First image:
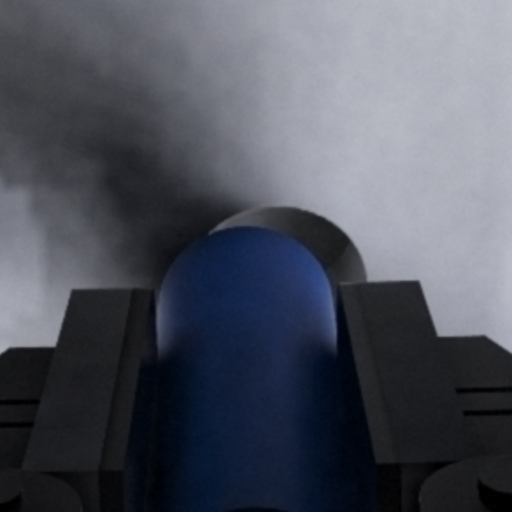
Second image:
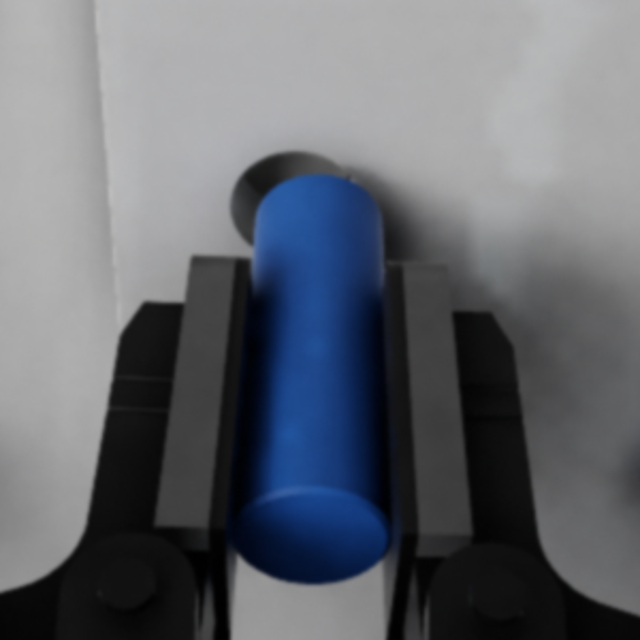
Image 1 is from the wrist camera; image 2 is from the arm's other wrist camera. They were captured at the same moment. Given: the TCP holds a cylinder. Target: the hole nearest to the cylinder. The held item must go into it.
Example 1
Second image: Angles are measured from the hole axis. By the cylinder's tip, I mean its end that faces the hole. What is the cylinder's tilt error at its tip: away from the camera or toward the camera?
The tip is off by 7° toward the camera.
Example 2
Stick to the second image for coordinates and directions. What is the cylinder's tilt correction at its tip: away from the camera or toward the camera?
The tip needs 7° away from the camera.
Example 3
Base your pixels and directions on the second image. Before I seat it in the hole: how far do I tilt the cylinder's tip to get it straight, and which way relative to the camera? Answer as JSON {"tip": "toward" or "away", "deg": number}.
{"tip": "away", "deg": 7}
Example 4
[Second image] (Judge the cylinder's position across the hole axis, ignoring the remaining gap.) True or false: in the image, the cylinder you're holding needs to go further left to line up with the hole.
True
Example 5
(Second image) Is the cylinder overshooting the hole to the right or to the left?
right
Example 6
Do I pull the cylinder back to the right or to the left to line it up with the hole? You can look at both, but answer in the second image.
left
